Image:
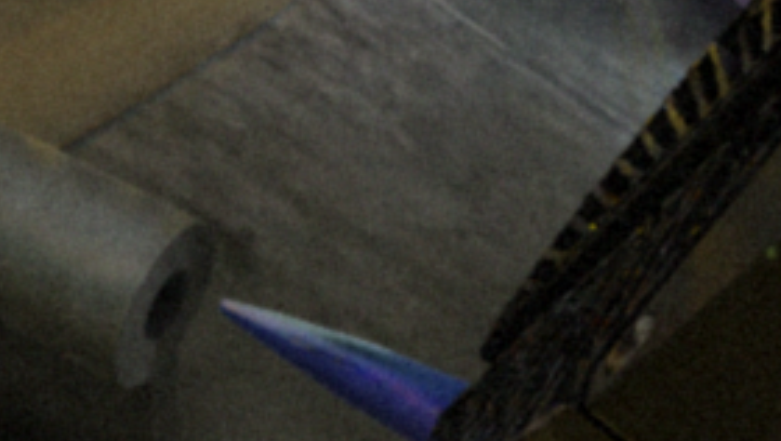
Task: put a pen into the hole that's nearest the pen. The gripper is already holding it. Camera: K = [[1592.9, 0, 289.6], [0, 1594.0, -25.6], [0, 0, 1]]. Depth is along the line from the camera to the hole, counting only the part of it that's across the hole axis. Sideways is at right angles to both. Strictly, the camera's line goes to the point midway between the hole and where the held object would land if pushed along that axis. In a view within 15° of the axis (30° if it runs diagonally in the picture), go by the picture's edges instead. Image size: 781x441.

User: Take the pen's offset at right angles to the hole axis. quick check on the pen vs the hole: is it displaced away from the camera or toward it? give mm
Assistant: toward the camera, 1.9 mm
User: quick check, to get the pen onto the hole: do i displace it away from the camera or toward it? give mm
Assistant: away from the camera, 1.9 mm
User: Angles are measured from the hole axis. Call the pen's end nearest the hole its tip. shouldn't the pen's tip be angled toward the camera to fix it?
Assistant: no
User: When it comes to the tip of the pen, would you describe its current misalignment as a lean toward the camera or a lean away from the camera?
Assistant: Toward
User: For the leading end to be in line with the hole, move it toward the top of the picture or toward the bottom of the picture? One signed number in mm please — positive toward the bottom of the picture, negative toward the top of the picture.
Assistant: 2.8
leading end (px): (220, 304)
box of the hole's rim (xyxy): [144, 268, 189, 341]
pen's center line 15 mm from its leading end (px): (341, 364)
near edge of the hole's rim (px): (154, 298)
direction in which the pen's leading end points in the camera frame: [-0.88, -0.37, 0.31]
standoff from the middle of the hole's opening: 6.3 mm
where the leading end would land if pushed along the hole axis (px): (173, 279)
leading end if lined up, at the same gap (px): (214, 329)
